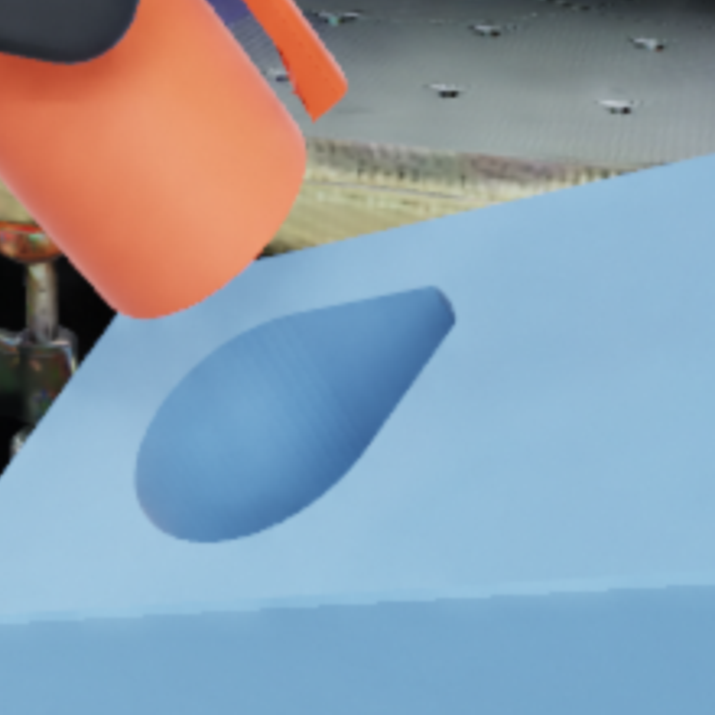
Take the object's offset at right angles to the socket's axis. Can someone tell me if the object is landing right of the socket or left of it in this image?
It's landing right of it.
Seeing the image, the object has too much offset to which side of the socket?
The right
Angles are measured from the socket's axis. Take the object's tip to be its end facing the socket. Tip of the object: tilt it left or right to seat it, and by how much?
Left by 7°
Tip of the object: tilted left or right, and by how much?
Right by 7°
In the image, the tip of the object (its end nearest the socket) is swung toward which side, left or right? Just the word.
right
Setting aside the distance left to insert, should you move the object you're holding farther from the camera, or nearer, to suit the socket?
Nearer
